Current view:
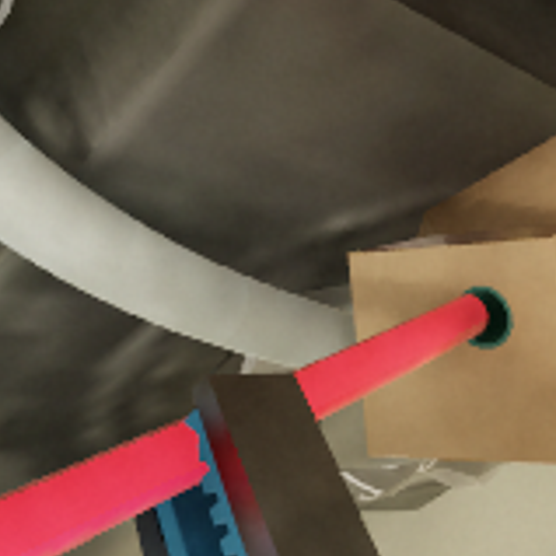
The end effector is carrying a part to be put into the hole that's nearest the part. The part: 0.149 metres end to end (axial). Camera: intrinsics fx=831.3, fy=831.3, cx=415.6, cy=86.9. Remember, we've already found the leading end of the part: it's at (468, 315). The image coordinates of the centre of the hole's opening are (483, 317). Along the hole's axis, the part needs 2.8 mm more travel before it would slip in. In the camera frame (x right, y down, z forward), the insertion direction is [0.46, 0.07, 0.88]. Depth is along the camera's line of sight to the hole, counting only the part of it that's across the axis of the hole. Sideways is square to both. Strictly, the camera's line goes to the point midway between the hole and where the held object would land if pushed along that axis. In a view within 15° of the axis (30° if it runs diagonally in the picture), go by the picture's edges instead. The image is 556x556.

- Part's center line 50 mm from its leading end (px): (363, 365)
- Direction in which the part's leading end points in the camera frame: [0.45, 0.06, 0.89]

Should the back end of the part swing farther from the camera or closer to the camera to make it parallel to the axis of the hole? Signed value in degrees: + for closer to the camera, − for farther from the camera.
-0.4

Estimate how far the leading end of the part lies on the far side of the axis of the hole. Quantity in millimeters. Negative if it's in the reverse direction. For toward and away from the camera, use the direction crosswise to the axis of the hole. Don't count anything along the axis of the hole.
2.2

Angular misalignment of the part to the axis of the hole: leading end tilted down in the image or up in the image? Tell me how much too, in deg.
Up, 0.9°

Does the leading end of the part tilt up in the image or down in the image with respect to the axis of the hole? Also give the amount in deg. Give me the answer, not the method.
Up, 0.9°
